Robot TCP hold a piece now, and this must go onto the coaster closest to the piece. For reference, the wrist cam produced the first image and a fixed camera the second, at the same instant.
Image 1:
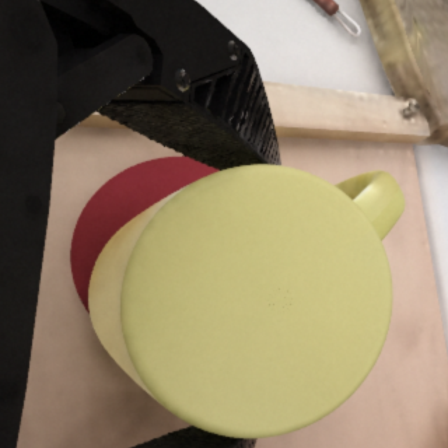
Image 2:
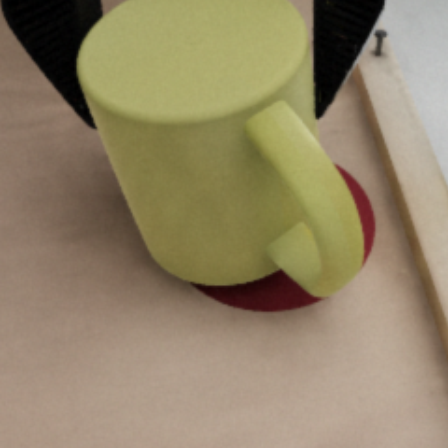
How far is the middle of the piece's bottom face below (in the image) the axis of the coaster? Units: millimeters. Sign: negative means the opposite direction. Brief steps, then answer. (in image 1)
Leading end at (197, 293), coaster at (196, 256)
Gap along the axis ≈ 7.4 mm
Pushed straight on, it lands at (193, 294)
Its miss has a component of 37.9 px down in the image
Scale that way ≈ 2.25 px/mm
Offset = 37.9 / 2.25 = 16.8 mm
Answer: 16.8
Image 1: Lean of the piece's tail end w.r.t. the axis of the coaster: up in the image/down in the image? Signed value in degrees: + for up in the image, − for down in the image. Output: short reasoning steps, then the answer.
Leading end at (197, 293)
50 mm back along its center line: (232, 297)
If it were straight, that would be at (233, 280)
The difference has a component of 16.7 px down in the image
At about 2.8 px/mm, that's 16.7 / 2.8 = 6.0 mm
Its tail end leans asin(6.0 / 50) = 7° that way, so its leading end points up in the image
Answer: -7
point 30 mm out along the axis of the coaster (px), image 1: (215, 246)
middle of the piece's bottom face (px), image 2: (234, 210)
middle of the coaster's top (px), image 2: (273, 221)
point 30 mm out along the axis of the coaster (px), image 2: (273, 176)
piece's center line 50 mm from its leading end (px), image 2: (213, 129)
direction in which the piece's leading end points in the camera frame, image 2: [0.01, 0.70, 0.71]
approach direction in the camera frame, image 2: [-0.11, 0.71, 0.70]
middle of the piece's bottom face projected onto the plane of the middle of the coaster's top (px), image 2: (235, 220)
